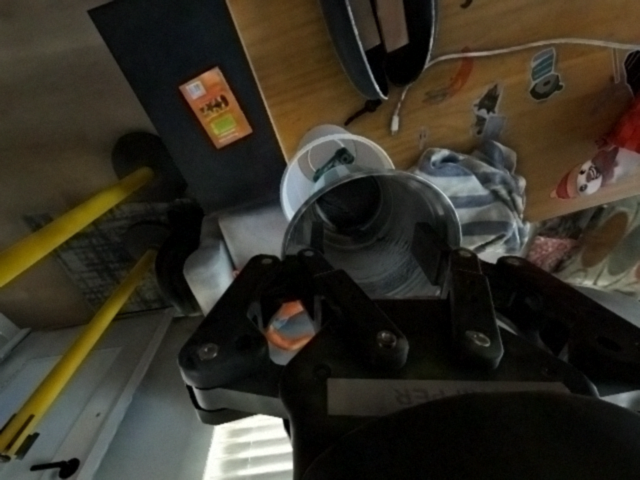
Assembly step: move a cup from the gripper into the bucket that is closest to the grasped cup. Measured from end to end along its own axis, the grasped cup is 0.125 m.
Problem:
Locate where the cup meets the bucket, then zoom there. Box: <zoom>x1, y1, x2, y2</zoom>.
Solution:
<zoom>210, 110, 470, 370</zoom>
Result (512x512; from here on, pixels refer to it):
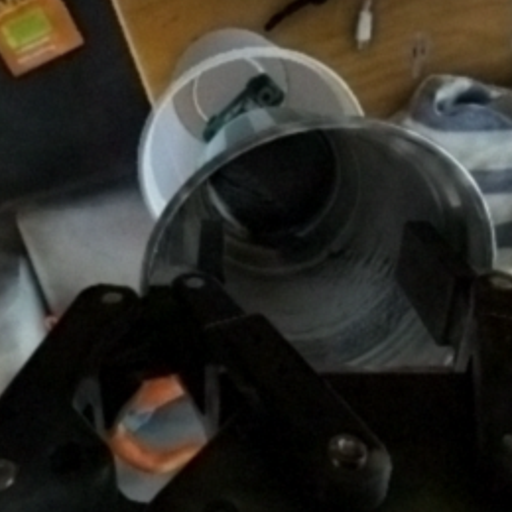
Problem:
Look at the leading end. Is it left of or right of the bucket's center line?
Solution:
right
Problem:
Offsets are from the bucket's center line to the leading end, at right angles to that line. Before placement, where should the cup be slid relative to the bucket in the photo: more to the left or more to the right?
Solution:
It should be slid more to the left.
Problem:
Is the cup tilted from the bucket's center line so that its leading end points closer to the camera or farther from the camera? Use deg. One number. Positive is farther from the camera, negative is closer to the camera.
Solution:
9
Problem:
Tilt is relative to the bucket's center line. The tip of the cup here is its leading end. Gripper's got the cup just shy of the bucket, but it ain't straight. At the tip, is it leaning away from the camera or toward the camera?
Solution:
Away
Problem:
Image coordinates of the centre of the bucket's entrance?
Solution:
[254, 171]
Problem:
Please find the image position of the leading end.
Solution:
[268, 173]
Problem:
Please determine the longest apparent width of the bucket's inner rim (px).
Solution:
223 px
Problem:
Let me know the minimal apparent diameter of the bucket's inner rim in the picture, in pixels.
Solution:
201 px
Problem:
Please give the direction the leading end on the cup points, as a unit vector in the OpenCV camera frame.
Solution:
[-0.01, -0.42, 0.91]
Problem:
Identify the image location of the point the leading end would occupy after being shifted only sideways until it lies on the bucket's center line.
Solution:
[256, 175]
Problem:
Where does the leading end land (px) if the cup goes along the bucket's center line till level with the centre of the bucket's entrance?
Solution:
[266, 169]
